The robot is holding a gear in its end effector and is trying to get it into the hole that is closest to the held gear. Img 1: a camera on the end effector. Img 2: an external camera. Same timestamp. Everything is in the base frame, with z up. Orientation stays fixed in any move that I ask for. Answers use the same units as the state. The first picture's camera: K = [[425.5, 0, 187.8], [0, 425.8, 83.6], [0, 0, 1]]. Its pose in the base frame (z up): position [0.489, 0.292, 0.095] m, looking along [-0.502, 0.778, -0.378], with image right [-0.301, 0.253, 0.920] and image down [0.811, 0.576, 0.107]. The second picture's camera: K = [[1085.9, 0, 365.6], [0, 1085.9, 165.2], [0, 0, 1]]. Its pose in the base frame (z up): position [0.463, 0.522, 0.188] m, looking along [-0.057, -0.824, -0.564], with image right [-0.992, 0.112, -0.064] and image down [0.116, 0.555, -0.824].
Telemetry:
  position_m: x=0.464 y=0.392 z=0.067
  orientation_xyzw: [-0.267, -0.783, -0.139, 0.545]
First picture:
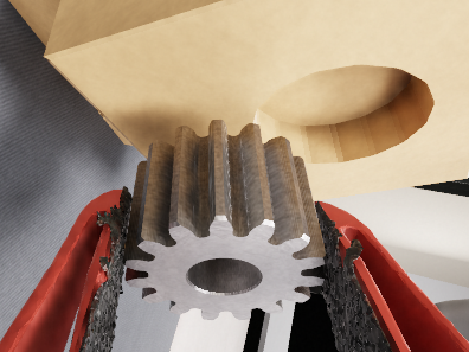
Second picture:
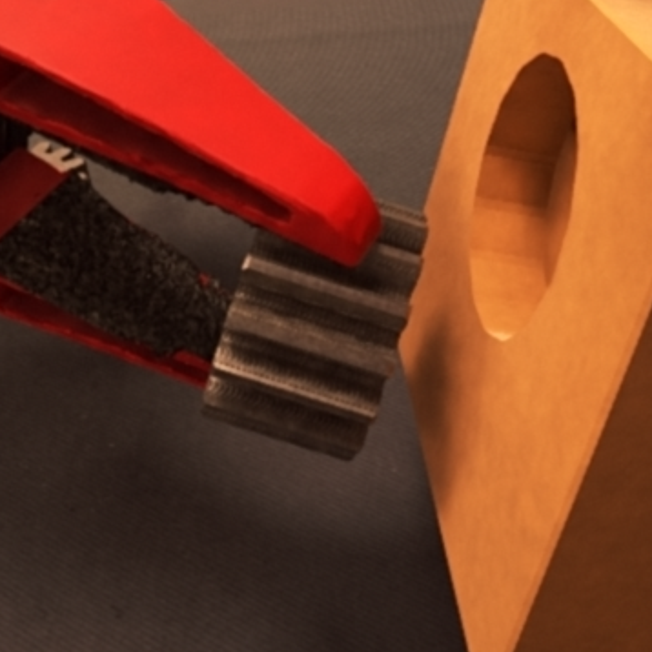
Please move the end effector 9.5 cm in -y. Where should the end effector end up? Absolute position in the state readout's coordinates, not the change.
x=0.464 y=0.297 z=0.067

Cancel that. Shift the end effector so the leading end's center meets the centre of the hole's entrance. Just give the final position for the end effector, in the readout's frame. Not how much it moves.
x=0.443 y=0.392 z=0.093
